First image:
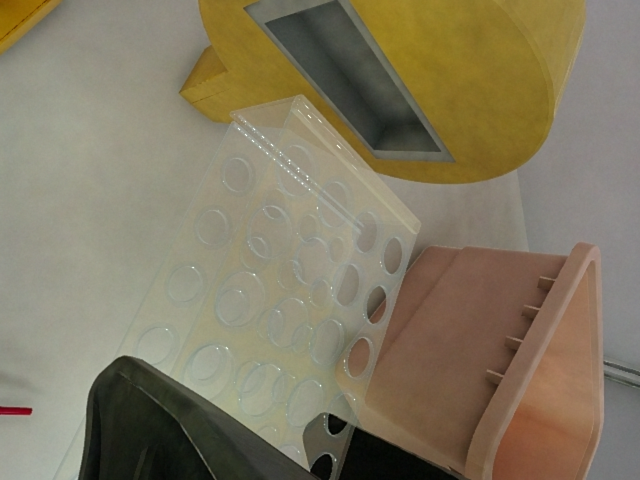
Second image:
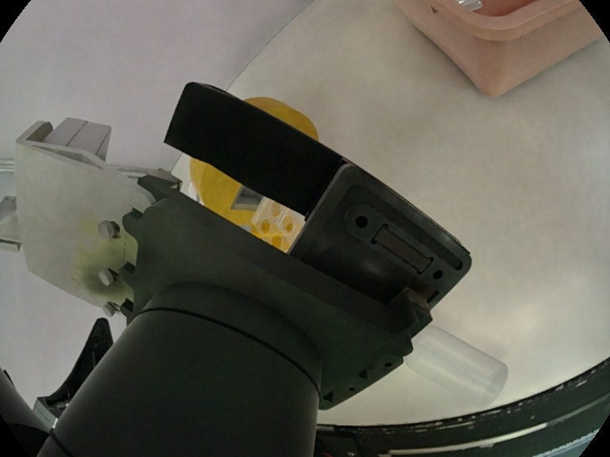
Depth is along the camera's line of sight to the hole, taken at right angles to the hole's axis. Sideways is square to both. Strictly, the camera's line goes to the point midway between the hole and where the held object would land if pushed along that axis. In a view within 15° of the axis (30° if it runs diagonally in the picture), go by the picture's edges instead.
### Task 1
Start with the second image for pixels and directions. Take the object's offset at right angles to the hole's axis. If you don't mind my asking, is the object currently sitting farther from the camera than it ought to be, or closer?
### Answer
closer
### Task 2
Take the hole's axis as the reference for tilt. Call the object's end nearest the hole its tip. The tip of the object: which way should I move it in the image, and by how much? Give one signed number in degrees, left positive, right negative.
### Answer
3°
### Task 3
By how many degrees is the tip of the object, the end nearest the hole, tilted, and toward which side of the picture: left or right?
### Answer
3° to the right
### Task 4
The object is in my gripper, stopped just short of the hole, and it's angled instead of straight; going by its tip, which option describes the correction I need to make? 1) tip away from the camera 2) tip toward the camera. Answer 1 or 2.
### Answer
2
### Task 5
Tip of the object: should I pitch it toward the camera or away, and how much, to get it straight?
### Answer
Toward, 5°
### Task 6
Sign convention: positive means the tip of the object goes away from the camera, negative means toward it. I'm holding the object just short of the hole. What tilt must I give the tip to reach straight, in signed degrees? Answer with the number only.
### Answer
-5
